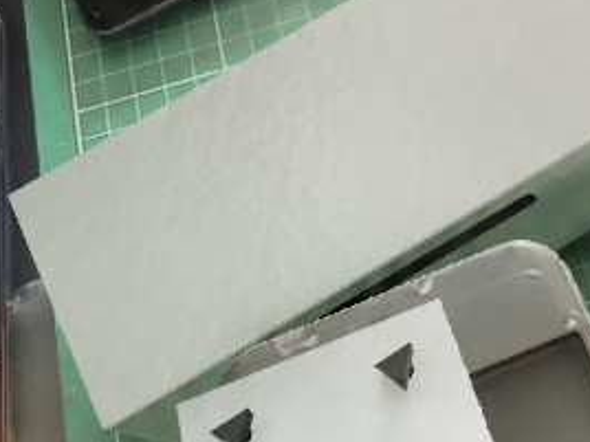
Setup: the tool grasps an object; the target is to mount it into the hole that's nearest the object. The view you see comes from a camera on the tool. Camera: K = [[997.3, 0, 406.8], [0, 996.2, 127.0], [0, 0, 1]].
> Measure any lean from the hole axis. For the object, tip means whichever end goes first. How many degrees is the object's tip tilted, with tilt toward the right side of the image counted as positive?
9°
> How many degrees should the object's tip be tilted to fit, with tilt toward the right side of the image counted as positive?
-9°
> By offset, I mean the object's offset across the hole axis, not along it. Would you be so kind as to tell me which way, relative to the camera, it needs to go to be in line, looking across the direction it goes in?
Away from the camera
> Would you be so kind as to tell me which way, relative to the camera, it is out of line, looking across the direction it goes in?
Toward the camera
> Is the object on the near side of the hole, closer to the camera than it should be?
Yes
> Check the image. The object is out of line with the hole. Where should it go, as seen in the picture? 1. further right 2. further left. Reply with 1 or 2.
1
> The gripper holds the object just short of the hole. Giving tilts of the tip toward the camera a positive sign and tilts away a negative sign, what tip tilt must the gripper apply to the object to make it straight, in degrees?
+6°
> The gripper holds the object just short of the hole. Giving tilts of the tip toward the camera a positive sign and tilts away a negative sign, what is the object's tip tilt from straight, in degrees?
-6°
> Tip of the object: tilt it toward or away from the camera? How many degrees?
Toward, 6°
